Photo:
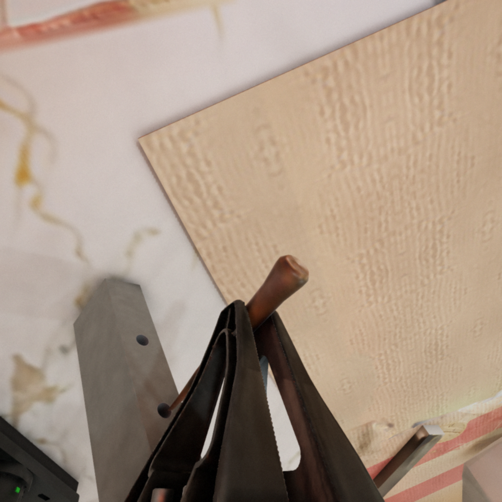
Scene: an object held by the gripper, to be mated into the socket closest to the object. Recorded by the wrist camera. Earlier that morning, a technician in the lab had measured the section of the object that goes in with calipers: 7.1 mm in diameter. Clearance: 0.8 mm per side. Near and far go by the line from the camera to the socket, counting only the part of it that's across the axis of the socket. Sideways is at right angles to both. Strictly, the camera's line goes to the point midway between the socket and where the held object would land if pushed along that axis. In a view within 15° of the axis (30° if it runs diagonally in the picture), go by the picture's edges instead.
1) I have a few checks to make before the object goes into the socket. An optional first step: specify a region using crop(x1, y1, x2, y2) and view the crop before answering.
crop(130, 350, 230, 450)
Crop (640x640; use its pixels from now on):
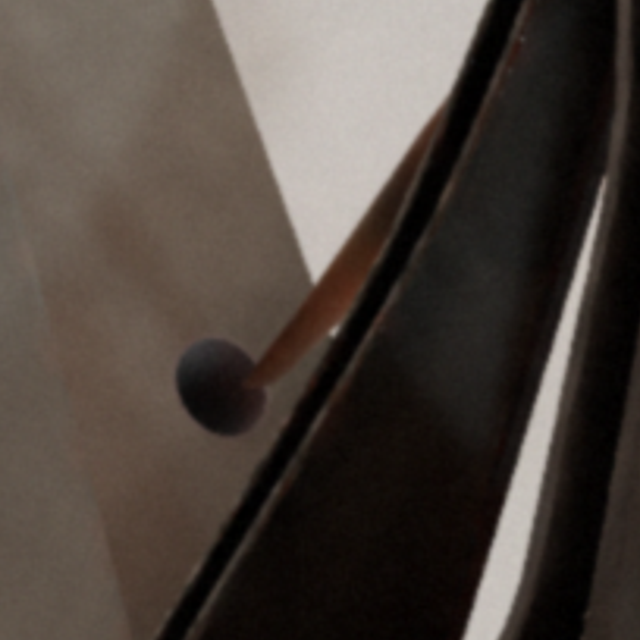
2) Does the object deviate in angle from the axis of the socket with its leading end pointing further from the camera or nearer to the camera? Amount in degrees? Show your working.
Leading end at [260, 383]
10 mm back along its center line: [314, 321]
If it were straight, that would be at [326, 311]
The difference has a component of 14.4 px nearer to the camera
At about 9.34 px/mm, that's 14.4 / 9.34 = 1.5 mm
Its rear end leans asin(1.5 / 10) = 9° that way, so its leading end points further from the camera
Answer: 9 degrees further
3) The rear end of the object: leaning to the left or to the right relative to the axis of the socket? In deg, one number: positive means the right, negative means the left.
-1
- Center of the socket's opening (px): [221, 386]
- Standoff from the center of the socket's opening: 3.3 mm
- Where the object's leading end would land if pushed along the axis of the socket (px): [238, 407]
